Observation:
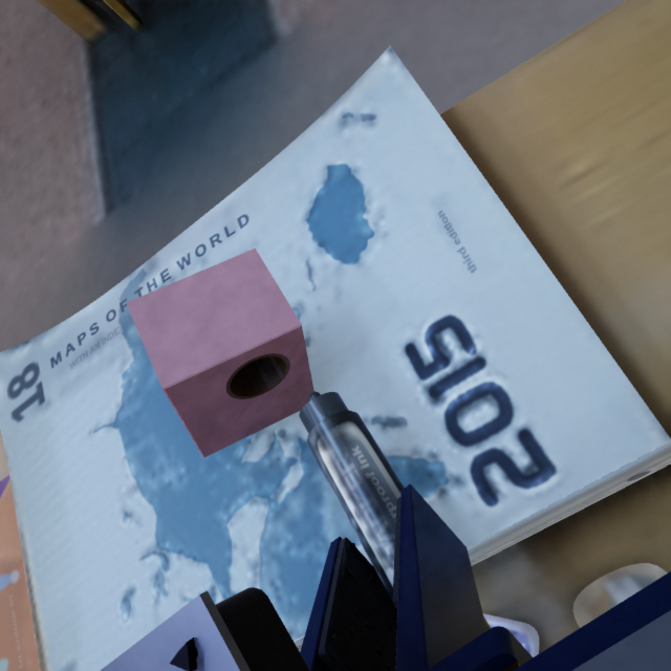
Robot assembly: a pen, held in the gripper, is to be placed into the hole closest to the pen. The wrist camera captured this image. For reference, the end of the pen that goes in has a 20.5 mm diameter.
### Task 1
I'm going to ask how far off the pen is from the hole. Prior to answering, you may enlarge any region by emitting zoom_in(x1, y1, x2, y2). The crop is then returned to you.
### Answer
zoom_in(130, 240, 490, 600)
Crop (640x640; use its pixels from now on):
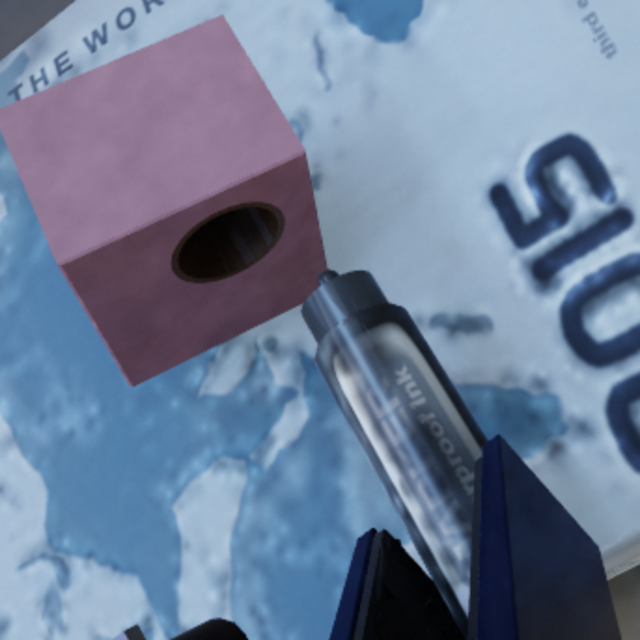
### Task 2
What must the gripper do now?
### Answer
Tilt the pen's back end 2° nearer to the camera, pivoting on its leading end. Move the pen 13.7 mm to the left and 4.5 mm nearer to the camera. Then push it straight in.
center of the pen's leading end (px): (323, 272)
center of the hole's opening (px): (229, 243)
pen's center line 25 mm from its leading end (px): (384, 376)
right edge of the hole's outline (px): (276, 217)
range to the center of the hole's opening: 22.7 cm
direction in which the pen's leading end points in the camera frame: [-0.47, -0.74, 0.48]
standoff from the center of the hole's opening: 13.7 mm
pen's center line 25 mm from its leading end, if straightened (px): (382, 374)
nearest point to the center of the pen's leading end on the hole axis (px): (257, 296)
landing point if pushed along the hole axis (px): (294, 220)
